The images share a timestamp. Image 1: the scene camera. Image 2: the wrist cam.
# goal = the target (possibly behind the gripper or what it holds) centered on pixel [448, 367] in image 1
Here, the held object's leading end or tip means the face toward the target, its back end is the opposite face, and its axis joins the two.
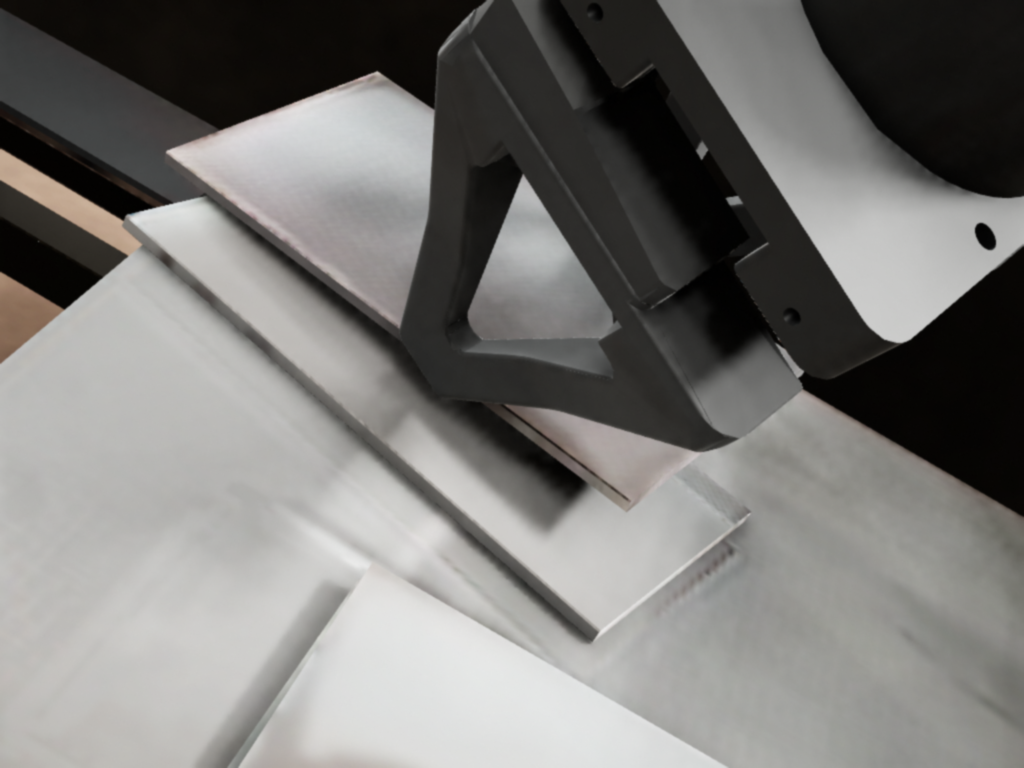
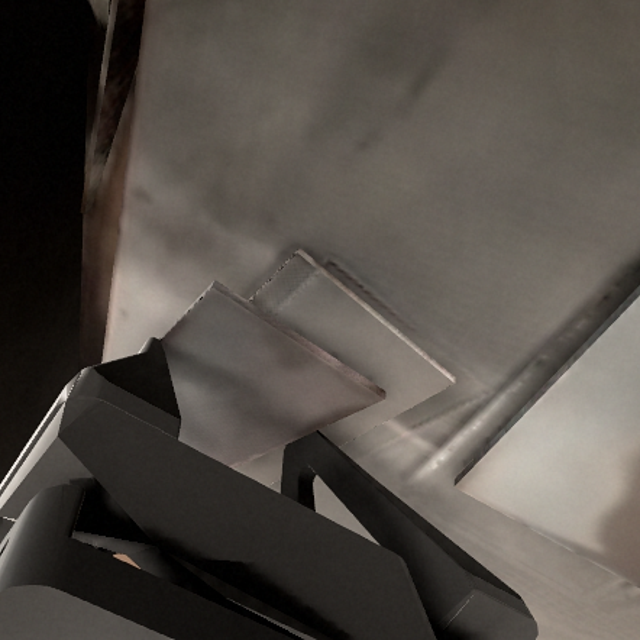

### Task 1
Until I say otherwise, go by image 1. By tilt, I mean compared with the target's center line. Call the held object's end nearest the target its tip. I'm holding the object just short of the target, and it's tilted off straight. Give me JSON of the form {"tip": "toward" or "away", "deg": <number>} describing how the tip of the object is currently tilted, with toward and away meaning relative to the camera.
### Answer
{"tip": "away", "deg": 9}

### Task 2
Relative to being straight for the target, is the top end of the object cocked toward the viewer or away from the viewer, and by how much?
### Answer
Toward the viewer, 9°

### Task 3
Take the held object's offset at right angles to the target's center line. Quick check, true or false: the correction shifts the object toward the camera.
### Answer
True

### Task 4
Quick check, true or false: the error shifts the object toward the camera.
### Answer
False

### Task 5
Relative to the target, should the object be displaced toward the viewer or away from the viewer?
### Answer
Toward the viewer

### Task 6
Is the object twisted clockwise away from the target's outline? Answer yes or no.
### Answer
Yes

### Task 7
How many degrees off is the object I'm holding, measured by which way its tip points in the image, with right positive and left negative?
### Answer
9°

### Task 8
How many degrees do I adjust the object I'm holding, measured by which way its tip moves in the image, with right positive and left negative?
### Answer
-9°

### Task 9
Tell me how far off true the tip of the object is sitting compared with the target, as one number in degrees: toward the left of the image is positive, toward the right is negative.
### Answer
-9°
